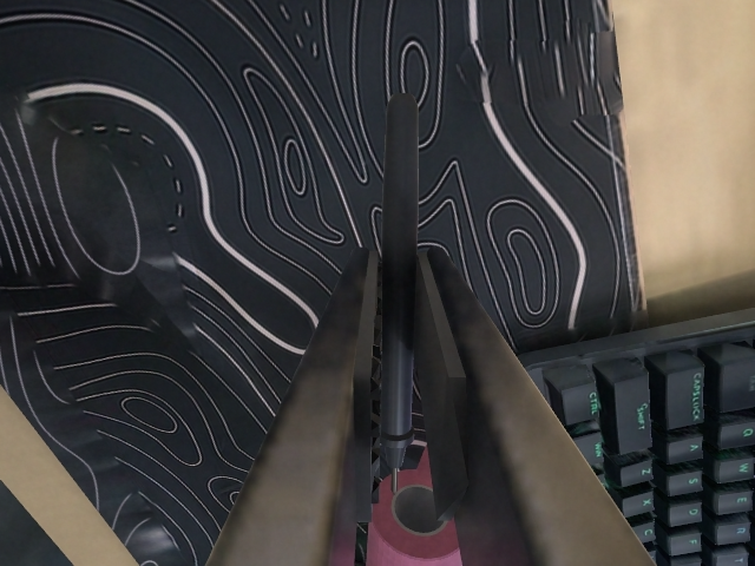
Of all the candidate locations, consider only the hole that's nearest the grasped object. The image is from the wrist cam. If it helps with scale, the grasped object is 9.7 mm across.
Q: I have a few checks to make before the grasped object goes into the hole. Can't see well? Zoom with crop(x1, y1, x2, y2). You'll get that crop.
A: crop(300, 336, 530, 566)
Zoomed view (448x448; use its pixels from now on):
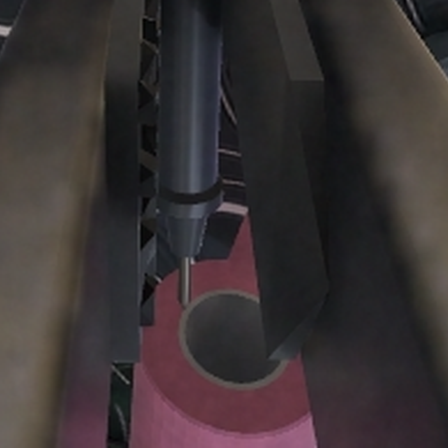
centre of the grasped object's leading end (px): [184, 311]
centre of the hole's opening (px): [234, 335]
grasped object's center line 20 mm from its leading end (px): [186, 182]
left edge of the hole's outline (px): [184, 326]
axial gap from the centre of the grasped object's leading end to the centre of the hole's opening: 13.3 mm
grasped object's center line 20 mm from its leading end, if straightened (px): [194, 194]
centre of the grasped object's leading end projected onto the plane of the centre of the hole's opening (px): [177, 380]
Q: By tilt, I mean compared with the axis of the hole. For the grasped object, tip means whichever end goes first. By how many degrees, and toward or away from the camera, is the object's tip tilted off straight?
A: 6.7 degrees, toward the camera.
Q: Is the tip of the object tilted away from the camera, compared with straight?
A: No
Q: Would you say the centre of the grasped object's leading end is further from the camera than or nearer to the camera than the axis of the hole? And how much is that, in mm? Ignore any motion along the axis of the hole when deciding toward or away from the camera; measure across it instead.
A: 9.0 mm nearer
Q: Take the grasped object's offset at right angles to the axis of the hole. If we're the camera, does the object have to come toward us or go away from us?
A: away from us
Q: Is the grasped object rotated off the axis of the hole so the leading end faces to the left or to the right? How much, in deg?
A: 3.8° right
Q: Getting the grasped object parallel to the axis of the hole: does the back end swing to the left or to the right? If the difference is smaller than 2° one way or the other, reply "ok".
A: right
